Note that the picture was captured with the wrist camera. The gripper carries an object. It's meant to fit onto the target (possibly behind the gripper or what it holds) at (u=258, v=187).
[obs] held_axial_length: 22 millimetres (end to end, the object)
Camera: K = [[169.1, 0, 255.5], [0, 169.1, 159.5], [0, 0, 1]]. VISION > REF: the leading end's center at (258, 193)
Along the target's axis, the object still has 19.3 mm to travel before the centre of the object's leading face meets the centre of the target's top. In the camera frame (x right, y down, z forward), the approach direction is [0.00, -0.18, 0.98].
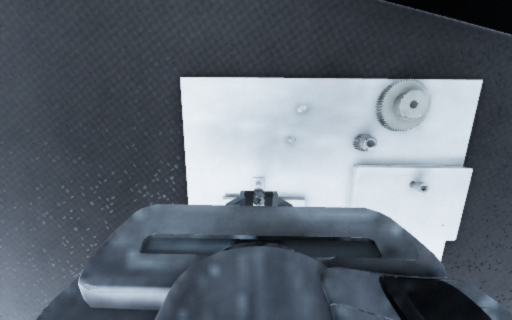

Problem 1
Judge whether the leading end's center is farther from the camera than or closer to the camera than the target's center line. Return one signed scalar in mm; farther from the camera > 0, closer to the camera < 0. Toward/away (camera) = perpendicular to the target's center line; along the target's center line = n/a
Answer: 0.1
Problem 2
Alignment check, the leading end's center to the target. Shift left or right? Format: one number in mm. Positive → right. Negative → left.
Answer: -0.3
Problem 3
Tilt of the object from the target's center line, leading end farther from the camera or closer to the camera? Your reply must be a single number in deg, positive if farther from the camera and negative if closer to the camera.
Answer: -15
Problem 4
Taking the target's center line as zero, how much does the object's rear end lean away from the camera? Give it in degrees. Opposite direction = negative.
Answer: 15
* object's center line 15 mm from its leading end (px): (258, 201)
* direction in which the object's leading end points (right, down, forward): [0.02, -0.43, 0.90]
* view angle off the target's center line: 20 degrees
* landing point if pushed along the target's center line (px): (258, 187)
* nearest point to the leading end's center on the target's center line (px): (258, 193)
